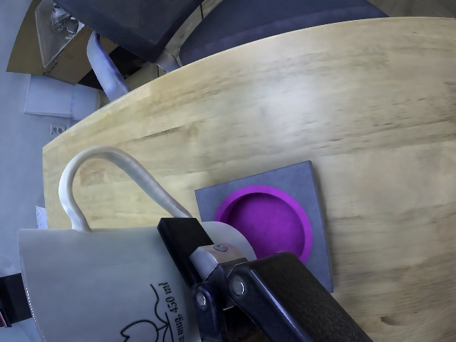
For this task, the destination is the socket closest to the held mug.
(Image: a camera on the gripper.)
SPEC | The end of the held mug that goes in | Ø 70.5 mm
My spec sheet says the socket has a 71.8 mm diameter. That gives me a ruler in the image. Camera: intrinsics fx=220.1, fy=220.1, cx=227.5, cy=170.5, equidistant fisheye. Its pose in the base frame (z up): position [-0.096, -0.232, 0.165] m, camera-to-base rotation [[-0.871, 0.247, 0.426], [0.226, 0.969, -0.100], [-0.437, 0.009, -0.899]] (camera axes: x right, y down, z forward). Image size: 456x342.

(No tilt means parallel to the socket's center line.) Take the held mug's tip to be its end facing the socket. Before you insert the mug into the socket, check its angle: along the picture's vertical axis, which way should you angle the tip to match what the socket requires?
Up

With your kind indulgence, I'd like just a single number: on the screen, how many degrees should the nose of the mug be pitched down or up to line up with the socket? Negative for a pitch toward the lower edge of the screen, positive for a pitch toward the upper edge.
+3°

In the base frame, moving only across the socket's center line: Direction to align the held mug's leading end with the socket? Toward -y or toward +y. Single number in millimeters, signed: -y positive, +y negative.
+11.9

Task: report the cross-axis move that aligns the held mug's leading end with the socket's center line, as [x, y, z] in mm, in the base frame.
[-26.0, -11.9, 0.0]

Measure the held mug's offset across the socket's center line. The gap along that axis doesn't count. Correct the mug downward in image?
No

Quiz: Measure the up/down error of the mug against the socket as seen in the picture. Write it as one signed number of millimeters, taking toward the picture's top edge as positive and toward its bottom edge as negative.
-18.1 mm

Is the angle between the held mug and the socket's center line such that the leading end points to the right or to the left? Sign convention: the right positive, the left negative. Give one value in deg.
+10

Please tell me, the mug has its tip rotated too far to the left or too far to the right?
Too far to the right.

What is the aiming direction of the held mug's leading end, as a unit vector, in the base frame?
[-0.16, 0.09, -0.98]

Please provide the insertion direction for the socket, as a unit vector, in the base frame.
[0.00, 0.00, -1.00]

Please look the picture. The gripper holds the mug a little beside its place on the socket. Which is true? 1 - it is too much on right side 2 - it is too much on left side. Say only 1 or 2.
2
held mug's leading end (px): (220, 265)
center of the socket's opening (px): (258, 238)
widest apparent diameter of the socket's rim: 89 px
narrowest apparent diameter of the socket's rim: 83 px
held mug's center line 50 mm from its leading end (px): (168, 286)
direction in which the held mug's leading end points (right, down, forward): [0.59, 0.04, 0.80]
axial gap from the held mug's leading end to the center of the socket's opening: 22.3 mm
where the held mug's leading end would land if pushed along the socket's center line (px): (232, 255)
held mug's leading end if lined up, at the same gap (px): (248, 247)
